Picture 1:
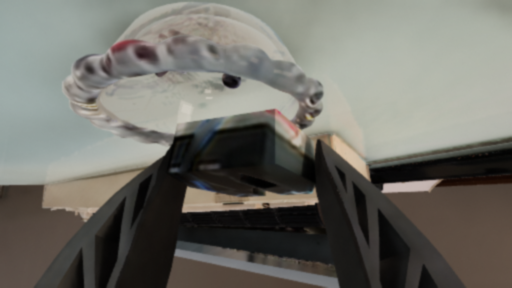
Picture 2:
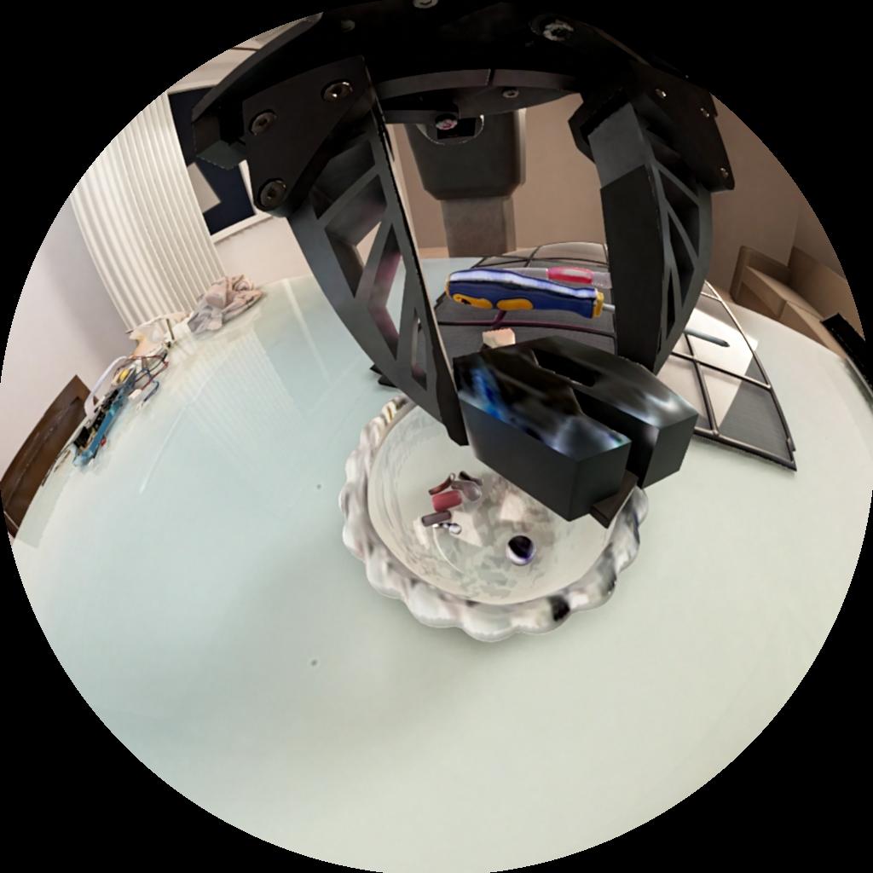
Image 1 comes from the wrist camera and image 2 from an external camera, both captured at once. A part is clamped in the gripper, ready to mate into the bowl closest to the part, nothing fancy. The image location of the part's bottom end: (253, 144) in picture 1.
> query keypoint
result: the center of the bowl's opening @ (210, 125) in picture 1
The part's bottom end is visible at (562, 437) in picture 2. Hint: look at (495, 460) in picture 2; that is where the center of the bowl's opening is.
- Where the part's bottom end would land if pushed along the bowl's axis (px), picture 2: (557, 457)
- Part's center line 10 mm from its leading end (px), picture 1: (253, 168)
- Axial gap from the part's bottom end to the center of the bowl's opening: 8.5 mm
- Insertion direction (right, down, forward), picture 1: [-0.04, -0.97, 0.23]
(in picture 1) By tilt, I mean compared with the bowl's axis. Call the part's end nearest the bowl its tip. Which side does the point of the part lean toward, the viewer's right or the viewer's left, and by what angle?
The viewer's right, 3°
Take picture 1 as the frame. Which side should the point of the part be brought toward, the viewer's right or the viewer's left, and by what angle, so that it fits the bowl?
The viewer's left, 3°
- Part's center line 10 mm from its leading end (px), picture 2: (565, 404)
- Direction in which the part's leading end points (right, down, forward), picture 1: [0.00, -0.92, 0.39]
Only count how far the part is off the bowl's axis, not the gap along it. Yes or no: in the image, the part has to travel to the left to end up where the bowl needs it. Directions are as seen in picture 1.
Yes
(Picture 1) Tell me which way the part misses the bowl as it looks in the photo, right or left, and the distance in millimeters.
Right, 17.3 millimeters
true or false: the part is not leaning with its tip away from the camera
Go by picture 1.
false
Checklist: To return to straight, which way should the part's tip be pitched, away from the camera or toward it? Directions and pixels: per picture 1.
The tip should be pitched 9° toward the camera.
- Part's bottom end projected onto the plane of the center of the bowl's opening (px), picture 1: (252, 124)
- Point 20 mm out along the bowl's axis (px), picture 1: (209, 175)
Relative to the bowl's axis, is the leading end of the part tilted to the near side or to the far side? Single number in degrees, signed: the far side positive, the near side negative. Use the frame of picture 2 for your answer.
-9
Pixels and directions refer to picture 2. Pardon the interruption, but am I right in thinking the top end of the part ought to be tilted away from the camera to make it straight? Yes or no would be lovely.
No
